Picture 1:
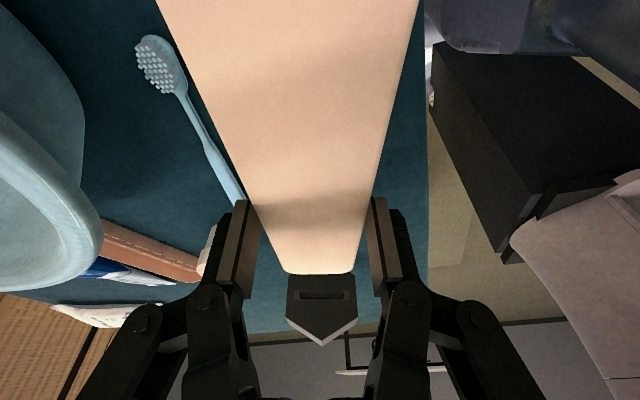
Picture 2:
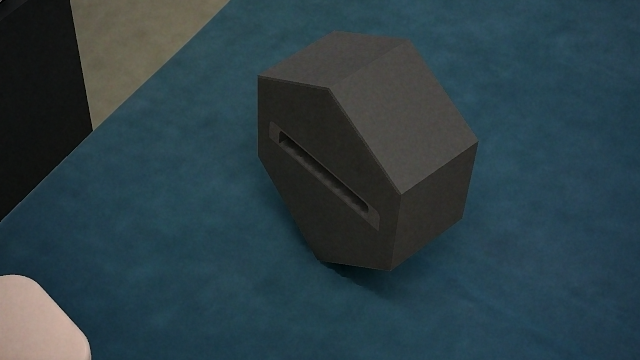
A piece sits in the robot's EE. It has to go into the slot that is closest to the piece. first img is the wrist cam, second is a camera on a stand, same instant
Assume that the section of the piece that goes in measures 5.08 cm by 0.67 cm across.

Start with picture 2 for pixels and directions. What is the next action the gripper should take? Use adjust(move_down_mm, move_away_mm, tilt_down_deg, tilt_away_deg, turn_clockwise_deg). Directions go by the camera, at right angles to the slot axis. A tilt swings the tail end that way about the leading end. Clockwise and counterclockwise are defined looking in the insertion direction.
adjust(9.3, 13.9, 2, 3, 1)
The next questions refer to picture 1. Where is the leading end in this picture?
(318, 270)
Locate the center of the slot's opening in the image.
(321, 295)
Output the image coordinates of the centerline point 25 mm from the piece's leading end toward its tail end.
(317, 258)
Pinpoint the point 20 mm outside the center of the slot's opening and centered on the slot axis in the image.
(321, 289)
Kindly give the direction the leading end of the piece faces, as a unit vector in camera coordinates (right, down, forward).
[0.03, 0.54, 0.84]
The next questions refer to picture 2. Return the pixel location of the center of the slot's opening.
(322, 173)
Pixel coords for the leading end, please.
(62, 312)
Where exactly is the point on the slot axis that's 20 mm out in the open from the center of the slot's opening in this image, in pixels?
(284, 198)
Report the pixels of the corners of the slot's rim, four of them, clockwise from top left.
(279, 128), (369, 205), (367, 220), (278, 143)
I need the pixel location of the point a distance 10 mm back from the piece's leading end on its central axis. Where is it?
(36, 327)
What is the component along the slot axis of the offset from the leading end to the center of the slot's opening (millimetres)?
120.2
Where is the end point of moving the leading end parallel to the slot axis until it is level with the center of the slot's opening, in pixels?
(323, 144)
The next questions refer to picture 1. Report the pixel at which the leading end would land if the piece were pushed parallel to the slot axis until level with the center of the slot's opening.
(321, 310)
